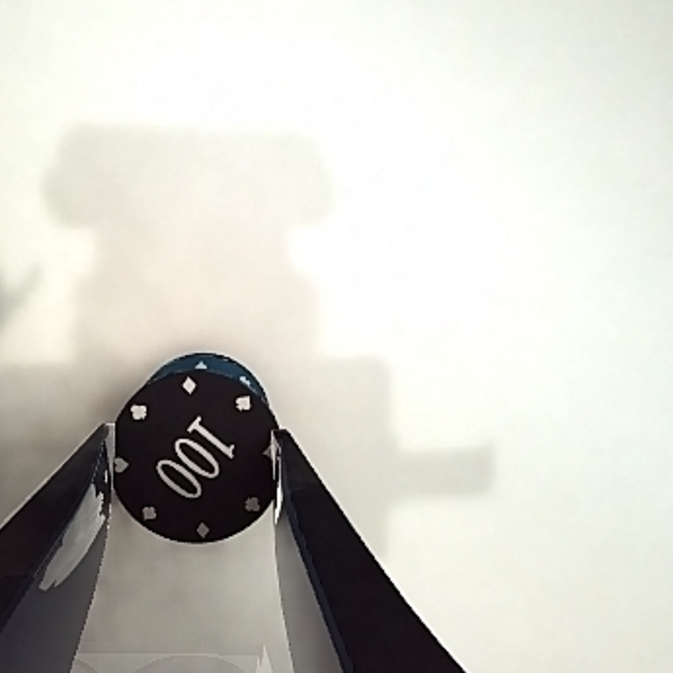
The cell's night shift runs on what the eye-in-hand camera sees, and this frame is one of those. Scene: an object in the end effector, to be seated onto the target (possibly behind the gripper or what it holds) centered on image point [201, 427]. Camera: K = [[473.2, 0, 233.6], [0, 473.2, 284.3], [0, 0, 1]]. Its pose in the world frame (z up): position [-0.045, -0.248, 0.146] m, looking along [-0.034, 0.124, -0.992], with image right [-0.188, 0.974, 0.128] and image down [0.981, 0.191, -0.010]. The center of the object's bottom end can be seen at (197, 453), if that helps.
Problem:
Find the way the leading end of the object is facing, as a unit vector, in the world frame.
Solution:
[-0.10, 0.11, -0.99]
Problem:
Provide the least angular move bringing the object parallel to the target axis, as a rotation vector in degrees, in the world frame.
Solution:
[-6, -6, 0]
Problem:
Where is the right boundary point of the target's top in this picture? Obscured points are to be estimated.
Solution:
(270, 412)
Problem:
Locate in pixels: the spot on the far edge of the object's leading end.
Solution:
(212, 534)
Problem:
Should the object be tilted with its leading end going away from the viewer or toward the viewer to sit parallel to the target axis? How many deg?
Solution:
away, 2.9°
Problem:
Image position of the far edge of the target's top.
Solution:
(214, 497)
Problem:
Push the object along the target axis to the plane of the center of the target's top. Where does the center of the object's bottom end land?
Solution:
(192, 424)
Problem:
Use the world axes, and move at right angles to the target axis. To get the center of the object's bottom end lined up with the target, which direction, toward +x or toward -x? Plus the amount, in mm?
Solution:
+x, 0.5 mm
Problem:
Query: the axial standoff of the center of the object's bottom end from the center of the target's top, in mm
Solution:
22.7 mm
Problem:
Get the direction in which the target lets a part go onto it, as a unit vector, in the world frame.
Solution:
[0.00, 0.00, -1.00]
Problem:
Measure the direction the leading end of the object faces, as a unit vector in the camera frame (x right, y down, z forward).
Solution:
[0.00, -0.06, 1.00]
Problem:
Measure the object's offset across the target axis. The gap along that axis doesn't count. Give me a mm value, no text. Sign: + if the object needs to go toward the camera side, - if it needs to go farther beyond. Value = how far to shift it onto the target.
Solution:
-1.4
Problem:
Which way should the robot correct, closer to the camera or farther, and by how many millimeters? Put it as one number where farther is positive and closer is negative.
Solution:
+1.4 mm
